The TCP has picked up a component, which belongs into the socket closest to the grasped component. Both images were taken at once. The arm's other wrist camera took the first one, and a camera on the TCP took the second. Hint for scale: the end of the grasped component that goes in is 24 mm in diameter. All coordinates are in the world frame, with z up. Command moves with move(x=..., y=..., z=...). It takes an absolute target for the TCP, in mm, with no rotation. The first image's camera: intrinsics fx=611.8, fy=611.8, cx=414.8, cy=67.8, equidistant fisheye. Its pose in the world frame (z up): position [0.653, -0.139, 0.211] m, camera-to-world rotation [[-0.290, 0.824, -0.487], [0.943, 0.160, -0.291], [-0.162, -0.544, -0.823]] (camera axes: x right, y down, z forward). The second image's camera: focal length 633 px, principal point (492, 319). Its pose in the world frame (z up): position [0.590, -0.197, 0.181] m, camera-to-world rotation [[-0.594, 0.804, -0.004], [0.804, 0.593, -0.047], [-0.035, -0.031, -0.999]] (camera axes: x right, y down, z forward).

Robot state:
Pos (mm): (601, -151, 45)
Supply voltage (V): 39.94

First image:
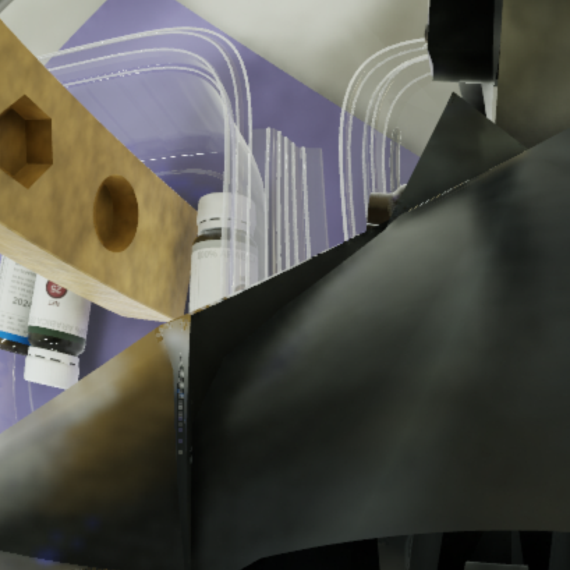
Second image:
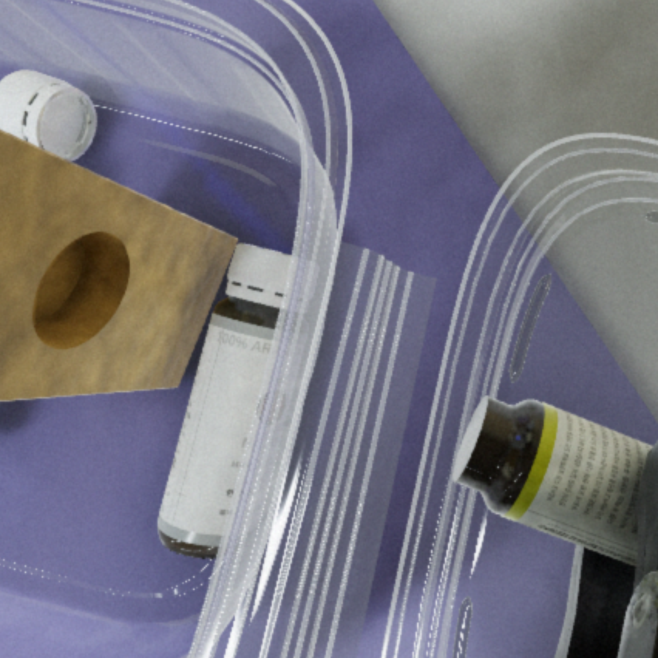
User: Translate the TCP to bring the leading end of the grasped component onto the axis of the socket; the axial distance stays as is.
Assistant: move(x=601, y=-151, z=50)
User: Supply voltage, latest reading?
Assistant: 39.94 V
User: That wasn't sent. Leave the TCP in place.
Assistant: move(x=601, y=-151, z=45)
